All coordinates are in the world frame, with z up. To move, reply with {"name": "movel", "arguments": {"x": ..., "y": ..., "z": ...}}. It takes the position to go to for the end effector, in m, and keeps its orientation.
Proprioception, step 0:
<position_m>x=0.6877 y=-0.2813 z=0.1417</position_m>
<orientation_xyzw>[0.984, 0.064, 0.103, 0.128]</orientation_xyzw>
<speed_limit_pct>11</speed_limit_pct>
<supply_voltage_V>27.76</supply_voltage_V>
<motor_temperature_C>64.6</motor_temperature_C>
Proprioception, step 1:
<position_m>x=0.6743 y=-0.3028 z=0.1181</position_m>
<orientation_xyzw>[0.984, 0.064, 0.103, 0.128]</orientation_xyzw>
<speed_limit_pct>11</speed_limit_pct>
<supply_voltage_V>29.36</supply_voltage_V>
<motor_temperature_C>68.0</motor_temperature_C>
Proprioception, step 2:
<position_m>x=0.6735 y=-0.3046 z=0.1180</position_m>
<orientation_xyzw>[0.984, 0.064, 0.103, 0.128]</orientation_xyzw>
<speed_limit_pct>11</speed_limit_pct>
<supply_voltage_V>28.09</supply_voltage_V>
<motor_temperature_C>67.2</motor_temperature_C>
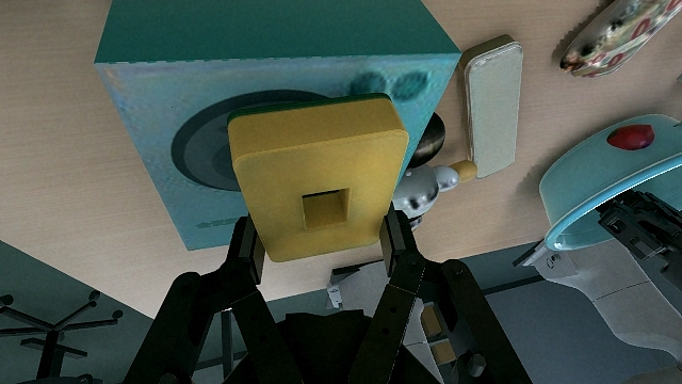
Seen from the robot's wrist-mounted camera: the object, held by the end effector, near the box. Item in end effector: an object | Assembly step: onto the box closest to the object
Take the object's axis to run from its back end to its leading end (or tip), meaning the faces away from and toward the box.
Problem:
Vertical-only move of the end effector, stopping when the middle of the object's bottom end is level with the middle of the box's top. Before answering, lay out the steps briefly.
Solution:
Now at x=0.6735 y=-0.3046 z=0.1180
Move by x=0.0000 y=0.0000 z=-0.0185
x: 0.6735 + 0.0000 = 0.6735
y: -0.3046 + 0.0000 = -0.3046
z: 0.1180 - 0.0185 = 0.0995
Final answer: {"name": "movel", "arguments": {"x": 0.6735, "y": -0.3046, "z": 0.0995}}

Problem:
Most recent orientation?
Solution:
[0.984, 0.064, 0.103, 0.128]

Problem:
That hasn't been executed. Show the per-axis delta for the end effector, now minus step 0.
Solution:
x=-0.0142 y=-0.0233 z=-0.0237
